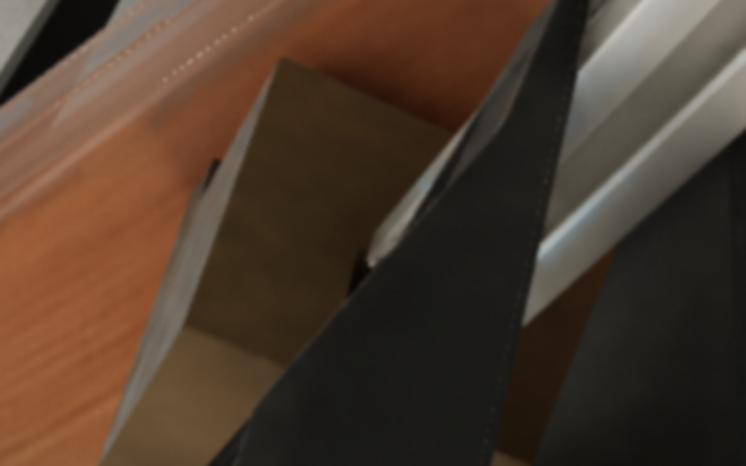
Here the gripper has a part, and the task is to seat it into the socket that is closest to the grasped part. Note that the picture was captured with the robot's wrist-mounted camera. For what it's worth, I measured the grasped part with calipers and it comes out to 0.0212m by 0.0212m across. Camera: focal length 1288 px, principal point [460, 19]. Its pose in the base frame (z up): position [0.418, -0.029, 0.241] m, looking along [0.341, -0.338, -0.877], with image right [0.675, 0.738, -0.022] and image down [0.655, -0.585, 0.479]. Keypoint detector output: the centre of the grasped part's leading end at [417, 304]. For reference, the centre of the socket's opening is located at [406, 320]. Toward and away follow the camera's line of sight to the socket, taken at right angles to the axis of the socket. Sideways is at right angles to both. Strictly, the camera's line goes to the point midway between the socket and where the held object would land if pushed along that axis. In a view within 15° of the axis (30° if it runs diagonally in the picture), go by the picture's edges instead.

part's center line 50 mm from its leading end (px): [566, 149]
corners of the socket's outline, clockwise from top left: [359, 246], [471, 294], [456, 400], [333, 350]
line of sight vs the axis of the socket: 41.1°
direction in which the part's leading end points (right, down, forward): [-0.43, 0.58, 0.69]
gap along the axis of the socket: 8.3 mm
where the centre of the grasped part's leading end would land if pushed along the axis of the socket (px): [396, 330]
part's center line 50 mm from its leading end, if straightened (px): [567, 116]

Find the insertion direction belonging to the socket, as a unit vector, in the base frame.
[0.34, -0.92, -0.20]

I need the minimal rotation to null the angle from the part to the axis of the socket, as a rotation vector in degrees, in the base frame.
[-7, -3, 0]

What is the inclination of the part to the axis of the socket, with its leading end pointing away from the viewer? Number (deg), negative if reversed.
+6.4

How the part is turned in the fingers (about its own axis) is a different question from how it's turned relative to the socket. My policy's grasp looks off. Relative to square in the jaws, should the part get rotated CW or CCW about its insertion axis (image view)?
CCW

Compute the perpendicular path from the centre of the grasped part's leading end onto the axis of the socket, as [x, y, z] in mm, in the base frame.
[1.1, 1.0, -2.7]

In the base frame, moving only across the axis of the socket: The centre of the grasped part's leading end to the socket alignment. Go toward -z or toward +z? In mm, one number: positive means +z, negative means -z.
-2.7

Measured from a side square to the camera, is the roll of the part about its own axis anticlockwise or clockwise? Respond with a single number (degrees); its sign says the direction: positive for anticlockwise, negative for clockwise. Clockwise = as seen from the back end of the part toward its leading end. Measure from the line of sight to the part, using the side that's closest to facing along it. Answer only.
+23.6

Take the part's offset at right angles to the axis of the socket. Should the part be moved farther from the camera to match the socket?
Yes

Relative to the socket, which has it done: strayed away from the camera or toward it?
toward
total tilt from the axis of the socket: 7.2°
